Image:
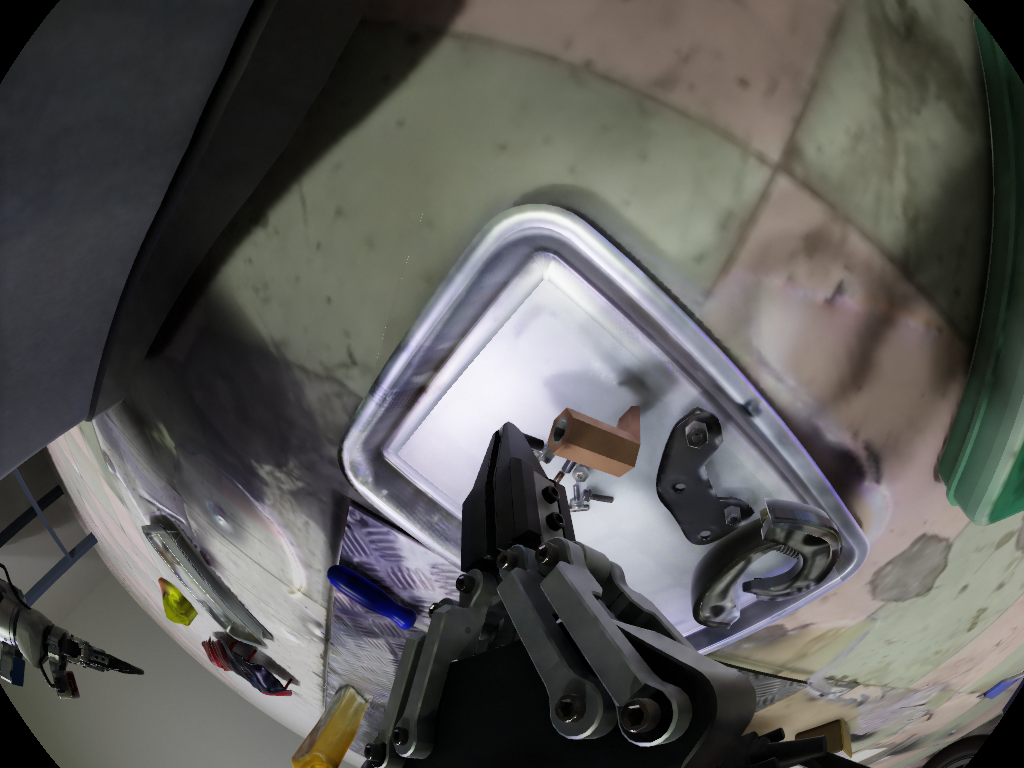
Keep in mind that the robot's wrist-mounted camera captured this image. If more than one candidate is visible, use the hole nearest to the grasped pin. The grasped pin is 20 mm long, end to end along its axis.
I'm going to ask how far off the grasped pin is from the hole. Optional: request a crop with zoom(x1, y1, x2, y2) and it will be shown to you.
zoom(480, 380, 610, 510)
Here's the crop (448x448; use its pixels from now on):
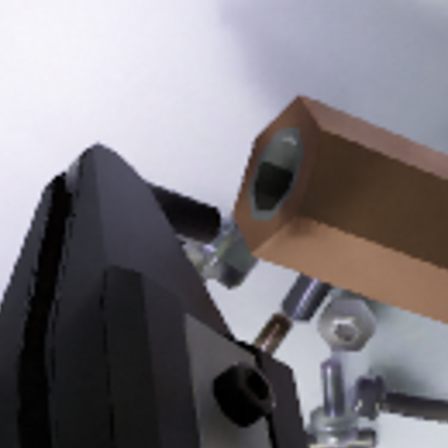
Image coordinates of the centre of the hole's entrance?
(275, 173)
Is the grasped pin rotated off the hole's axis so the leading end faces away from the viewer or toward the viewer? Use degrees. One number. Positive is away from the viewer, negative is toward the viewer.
13
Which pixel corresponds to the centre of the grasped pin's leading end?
(210, 226)
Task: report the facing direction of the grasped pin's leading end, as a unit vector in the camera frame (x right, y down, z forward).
[0.79, 0.36, 0.49]
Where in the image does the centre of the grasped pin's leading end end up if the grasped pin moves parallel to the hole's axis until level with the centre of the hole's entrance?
(234, 234)
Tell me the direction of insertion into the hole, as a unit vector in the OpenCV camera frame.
[0.88, 0.37, 0.29]
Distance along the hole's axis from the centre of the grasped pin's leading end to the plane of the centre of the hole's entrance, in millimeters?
3 mm
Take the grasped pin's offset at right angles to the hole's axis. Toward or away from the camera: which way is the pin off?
Away from the camera
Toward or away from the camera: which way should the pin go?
Toward the camera
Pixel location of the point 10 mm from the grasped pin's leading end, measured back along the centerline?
(144, 201)
